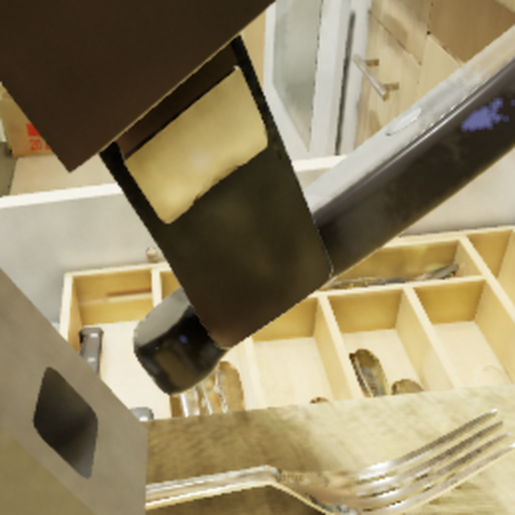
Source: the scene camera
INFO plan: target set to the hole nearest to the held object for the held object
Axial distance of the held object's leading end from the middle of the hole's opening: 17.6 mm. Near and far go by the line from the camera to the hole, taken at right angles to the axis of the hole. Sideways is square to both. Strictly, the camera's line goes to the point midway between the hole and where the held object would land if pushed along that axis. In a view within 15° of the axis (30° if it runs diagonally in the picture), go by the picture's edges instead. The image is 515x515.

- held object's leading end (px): (145, 368)
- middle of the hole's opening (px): (68, 420)
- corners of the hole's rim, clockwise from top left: (47, 360), (99, 415), (90, 485), (29, 426)
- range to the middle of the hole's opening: 14.0 cm
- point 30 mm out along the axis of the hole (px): (193, 322)
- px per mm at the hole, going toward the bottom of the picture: 5.4
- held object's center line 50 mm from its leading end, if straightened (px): (398, 170)
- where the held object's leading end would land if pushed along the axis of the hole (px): (76, 421)
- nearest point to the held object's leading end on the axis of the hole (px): (138, 365)
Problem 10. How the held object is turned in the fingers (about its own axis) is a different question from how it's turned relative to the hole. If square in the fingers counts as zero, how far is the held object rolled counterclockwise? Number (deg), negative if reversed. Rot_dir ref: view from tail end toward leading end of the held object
-14
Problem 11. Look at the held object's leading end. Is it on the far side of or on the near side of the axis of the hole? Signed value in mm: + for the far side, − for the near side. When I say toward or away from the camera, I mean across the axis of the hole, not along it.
2.8
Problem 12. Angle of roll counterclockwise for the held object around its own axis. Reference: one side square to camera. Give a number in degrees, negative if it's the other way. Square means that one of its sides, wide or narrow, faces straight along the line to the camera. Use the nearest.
18
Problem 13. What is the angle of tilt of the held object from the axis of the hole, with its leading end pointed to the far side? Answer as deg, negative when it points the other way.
-9
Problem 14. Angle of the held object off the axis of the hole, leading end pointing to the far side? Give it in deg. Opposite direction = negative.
-9
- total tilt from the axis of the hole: 9 degrees
